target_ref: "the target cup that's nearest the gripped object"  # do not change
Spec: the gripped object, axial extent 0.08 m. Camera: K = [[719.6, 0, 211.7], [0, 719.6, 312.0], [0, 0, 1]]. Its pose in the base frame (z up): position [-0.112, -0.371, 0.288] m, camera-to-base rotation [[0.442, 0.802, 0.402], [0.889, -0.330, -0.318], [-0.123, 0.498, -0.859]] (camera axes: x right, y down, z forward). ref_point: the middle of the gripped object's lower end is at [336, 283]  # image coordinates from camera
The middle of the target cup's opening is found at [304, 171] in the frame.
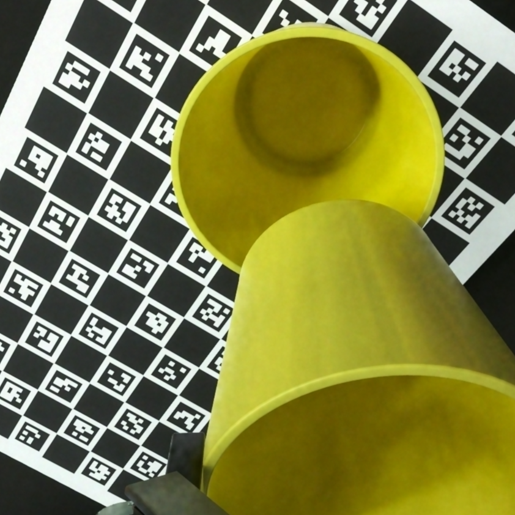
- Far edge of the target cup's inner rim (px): [307, 284]
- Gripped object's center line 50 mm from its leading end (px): [361, 402]
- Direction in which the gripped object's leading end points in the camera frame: [0.02, -0.61, 0.79]
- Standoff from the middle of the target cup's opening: 9.6 mm
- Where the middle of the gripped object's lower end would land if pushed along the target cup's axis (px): [336, 268]

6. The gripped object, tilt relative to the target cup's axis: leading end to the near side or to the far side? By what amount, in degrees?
Near side, 8°

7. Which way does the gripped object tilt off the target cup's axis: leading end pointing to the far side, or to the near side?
Near side

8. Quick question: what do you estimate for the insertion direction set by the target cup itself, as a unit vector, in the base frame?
[0.00, 0.00, -1.00]

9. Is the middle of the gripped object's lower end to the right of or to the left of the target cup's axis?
Right

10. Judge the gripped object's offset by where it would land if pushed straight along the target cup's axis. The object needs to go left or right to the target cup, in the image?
Left

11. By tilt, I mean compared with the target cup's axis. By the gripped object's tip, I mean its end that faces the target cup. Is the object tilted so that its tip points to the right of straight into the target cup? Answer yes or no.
no

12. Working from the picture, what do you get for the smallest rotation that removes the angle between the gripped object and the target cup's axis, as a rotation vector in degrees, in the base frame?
[2, -9, 0]

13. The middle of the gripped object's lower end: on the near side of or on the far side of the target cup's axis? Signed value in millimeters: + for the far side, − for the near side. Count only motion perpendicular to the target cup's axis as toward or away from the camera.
+31.4

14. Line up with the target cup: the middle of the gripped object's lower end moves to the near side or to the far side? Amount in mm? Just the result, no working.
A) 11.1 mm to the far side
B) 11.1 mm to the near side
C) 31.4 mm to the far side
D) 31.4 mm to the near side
D

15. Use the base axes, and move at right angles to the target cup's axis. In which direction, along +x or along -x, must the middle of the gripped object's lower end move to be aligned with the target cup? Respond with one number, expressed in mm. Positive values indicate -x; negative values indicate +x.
+32.5

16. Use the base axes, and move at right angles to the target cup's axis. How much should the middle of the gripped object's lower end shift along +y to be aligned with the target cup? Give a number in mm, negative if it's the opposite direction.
+3.1
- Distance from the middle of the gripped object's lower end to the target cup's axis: 32.6 mm
